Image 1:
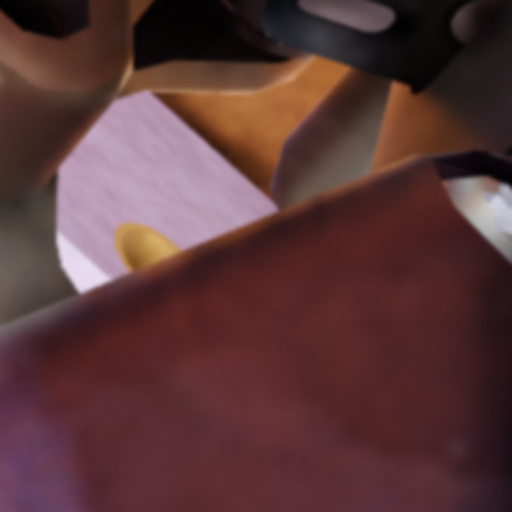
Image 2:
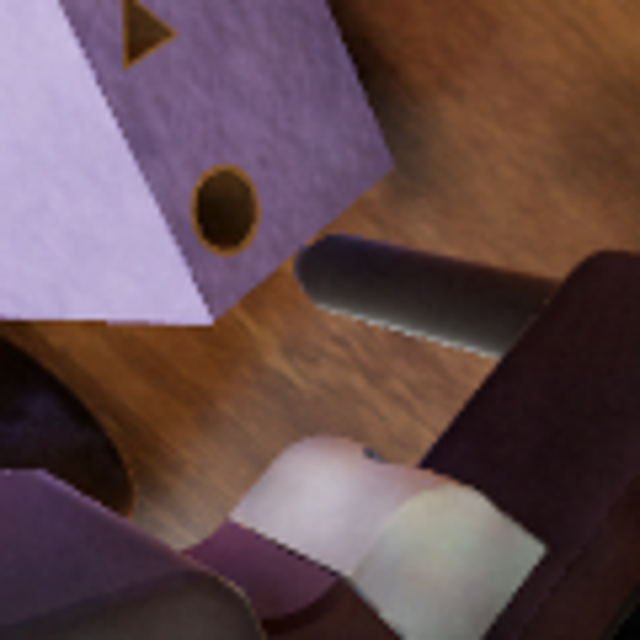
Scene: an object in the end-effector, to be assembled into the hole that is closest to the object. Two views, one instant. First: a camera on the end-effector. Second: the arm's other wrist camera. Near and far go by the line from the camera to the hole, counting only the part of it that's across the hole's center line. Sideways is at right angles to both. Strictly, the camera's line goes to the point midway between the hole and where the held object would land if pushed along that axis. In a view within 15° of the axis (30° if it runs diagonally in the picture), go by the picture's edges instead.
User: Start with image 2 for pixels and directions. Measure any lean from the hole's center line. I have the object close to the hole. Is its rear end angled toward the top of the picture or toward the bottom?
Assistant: Bottom
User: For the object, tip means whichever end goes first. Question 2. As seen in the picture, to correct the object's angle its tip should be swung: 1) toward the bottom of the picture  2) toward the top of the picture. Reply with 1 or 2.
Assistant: 1
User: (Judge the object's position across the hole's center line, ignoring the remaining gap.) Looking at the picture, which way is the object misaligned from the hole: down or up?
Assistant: Down
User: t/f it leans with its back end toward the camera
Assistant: true
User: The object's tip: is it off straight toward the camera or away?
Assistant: Away, by 13°.
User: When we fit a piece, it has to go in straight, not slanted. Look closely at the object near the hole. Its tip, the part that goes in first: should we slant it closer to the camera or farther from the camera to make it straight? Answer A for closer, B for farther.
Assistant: A
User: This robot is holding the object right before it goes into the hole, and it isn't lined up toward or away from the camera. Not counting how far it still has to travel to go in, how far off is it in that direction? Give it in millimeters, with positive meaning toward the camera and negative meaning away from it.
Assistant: +1.8 mm
